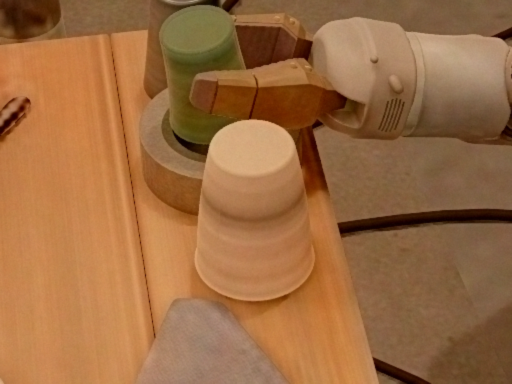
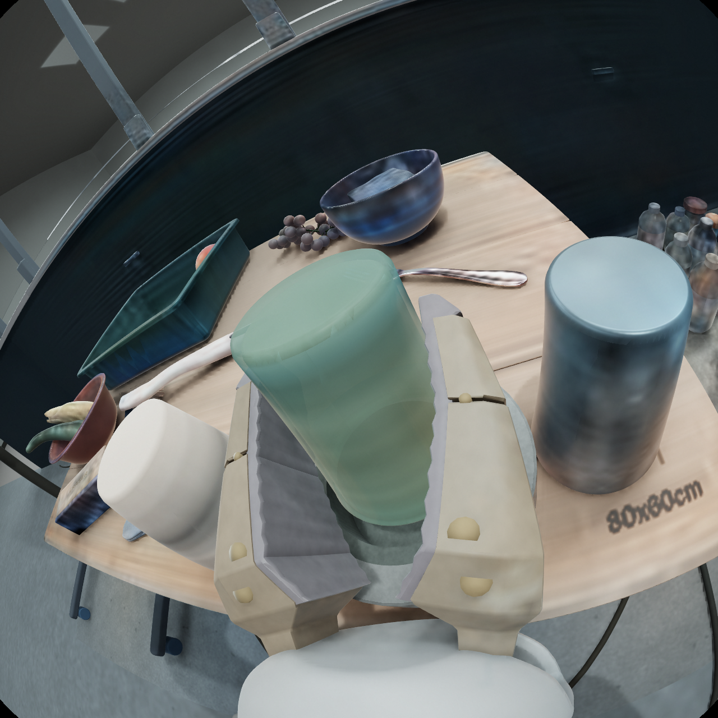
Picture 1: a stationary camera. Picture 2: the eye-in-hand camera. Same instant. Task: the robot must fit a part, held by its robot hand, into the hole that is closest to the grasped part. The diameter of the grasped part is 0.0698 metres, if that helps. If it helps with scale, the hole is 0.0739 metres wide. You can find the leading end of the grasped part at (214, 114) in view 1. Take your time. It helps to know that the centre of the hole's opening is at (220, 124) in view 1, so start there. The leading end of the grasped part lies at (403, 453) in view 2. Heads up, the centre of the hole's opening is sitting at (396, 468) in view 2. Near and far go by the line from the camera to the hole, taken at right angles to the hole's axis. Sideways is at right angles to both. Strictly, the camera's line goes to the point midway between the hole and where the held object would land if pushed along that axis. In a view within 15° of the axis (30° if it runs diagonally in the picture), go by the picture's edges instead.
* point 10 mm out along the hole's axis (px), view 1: (219, 114)
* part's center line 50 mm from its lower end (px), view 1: (204, 63)
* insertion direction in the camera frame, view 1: [0.01, 0.73, 0.68]
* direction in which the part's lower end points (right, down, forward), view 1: [0.14, 0.71, 0.69]
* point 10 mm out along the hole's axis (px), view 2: (388, 459)
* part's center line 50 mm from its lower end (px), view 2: (353, 375)
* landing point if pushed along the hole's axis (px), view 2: (407, 459)
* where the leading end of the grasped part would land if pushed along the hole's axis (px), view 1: (215, 120)
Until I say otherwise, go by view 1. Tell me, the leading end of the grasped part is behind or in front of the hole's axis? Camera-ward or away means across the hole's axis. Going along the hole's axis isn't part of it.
behind
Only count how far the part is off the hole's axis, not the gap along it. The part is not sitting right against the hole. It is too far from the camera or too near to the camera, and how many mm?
Too far from the camera, by 5 mm.
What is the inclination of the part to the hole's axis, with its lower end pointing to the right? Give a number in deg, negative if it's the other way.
7.5
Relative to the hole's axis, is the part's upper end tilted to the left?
yes
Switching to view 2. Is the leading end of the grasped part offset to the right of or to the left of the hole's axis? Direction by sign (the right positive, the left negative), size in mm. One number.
6
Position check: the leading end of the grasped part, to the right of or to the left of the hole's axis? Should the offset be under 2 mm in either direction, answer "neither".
right
